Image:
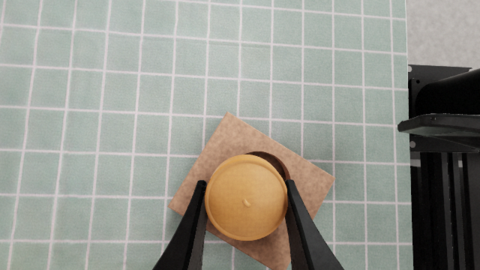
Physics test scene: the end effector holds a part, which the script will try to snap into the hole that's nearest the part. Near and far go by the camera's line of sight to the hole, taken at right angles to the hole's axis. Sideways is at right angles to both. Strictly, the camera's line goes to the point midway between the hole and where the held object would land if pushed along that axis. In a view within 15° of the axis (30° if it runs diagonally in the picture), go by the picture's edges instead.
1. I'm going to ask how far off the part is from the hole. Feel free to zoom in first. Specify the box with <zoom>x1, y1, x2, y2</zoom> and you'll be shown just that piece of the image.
<zoom>160, 90, 340, 270</zoom>
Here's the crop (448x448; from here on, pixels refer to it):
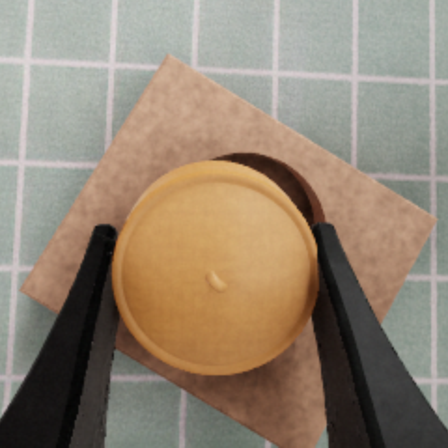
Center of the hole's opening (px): [244, 236]
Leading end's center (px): [213, 251]
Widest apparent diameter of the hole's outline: 171 px
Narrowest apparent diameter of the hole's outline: 166 px
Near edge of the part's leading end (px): [173, 169]
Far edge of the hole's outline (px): [282, 313]
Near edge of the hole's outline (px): [207, 161]
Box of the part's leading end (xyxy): [122, 161, 304, 338]
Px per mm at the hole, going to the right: 2.7
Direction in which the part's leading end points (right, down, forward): [0.00, -0.06, 1.00]
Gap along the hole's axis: 14.6 mm
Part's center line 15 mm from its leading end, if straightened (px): [218, 265]
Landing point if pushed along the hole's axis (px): [210, 240]

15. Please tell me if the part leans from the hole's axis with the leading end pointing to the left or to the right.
Right

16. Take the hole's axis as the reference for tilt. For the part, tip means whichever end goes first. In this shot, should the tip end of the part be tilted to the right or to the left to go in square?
It should be tilted to the left.

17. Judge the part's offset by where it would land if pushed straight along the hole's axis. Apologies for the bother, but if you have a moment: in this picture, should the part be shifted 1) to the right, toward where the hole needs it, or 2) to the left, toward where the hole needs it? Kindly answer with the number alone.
1

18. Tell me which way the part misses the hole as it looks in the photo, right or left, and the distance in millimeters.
Left, 12.1 millimeters

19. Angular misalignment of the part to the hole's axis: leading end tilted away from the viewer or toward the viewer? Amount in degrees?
5° toward

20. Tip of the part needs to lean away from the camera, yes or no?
Yes
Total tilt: 8°
